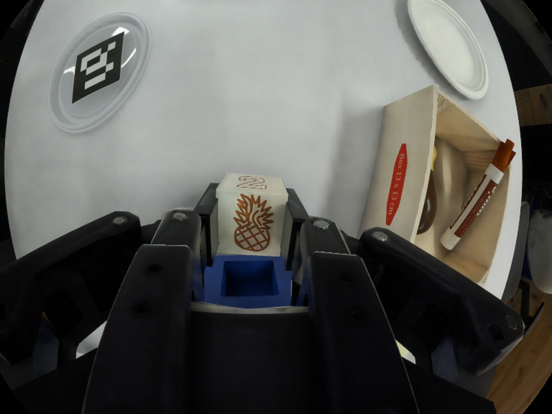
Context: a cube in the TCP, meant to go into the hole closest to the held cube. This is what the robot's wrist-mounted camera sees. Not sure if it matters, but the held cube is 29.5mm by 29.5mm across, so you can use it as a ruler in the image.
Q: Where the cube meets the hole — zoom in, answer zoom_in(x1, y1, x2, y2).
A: zoom_in(140, 130, 350, 340)
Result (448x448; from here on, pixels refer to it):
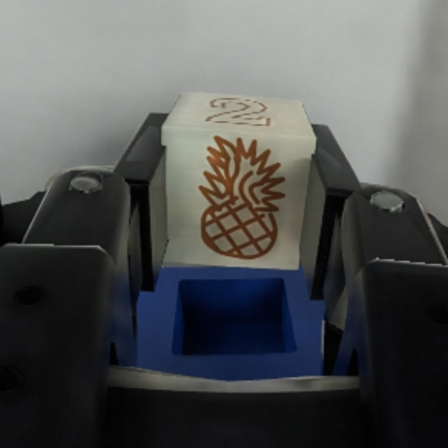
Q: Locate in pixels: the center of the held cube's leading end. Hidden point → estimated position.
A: x=232, y=232
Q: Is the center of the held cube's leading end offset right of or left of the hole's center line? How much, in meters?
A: right, 0.0004 m
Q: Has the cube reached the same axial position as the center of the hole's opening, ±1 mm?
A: no
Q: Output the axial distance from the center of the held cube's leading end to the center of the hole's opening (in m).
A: 0.0254 m
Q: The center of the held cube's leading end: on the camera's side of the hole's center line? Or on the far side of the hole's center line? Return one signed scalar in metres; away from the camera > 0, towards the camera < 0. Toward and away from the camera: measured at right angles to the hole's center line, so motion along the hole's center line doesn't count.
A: -0.0001
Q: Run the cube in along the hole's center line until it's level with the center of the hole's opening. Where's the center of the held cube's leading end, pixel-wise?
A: x=234, y=313
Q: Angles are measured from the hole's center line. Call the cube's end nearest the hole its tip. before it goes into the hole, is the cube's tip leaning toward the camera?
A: yes
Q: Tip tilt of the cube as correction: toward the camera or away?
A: As correction, the tip should be tilted 2° away from the camera.
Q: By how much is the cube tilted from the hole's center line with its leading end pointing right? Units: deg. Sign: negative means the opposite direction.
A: -4
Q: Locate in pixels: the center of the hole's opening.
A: x=232, y=313
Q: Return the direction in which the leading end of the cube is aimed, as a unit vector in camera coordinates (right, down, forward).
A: [-0.11, 0.93, 0.36]
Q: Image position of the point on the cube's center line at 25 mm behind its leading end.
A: x=239, y=131
